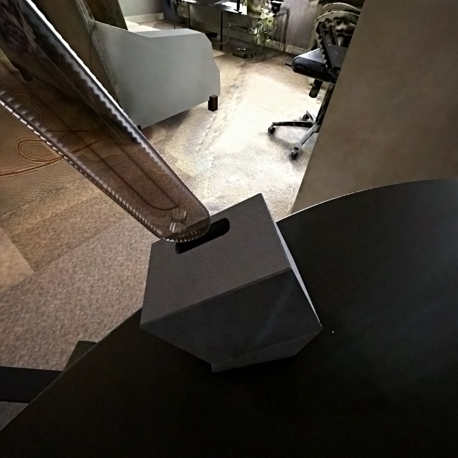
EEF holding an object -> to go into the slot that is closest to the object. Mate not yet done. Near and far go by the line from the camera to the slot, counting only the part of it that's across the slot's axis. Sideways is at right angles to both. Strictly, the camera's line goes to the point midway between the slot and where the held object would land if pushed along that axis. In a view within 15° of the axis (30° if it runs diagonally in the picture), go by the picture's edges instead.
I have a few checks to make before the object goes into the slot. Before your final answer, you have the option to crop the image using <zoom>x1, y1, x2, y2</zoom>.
<zoom>0, 30, 260, 290</zoom>
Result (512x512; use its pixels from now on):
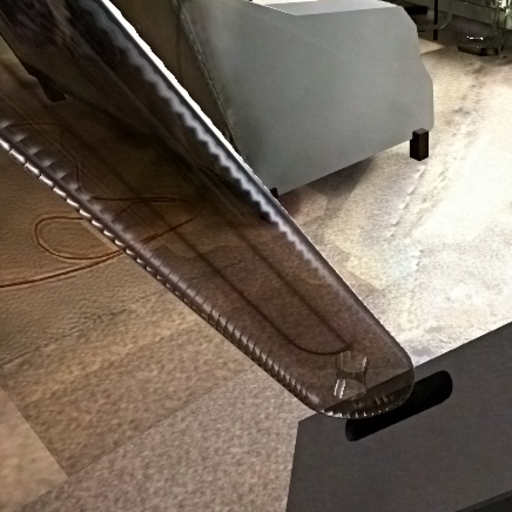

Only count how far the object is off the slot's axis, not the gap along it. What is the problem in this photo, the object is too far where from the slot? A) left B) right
A

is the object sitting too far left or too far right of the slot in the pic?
too far left

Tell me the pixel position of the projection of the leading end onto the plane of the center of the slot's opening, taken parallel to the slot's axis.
[390, 414]

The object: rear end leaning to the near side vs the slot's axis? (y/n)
yes

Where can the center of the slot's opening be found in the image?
[397, 405]

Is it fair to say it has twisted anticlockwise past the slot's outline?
No

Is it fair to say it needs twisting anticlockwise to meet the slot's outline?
Yes

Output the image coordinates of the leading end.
[381, 405]

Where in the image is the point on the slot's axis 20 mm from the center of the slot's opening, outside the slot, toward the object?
[339, 338]

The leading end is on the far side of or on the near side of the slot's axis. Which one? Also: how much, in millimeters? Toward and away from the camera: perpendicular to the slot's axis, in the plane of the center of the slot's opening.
near side, 0.6 mm

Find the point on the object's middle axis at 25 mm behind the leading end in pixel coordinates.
[299, 323]
